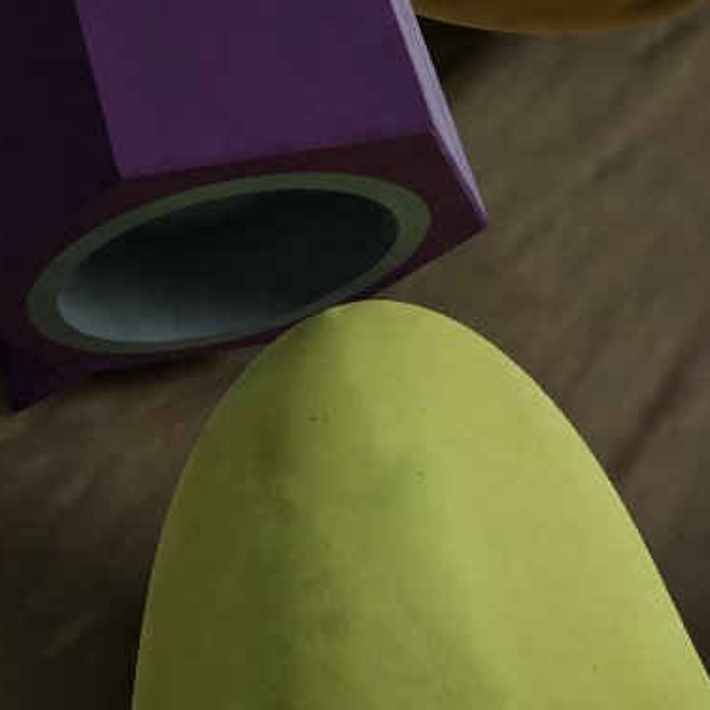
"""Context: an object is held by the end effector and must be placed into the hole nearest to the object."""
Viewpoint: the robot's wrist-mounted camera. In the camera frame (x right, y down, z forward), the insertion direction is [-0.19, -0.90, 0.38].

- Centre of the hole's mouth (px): (226, 270)
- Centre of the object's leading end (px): (369, 311)
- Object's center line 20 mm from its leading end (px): (385, 501)
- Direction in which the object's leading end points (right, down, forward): [0.03, -0.92, 0.40]
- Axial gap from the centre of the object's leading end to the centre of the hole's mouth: 8.2 mm
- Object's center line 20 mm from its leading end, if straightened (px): (428, 499)
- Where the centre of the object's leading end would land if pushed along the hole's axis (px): (346, 239)

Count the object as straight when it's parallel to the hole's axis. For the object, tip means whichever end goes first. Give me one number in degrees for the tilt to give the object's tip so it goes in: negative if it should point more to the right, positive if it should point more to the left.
+12°

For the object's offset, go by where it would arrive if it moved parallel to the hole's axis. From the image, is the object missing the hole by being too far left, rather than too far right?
No

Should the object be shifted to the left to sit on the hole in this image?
Yes

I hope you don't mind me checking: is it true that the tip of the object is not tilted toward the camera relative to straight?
Yes
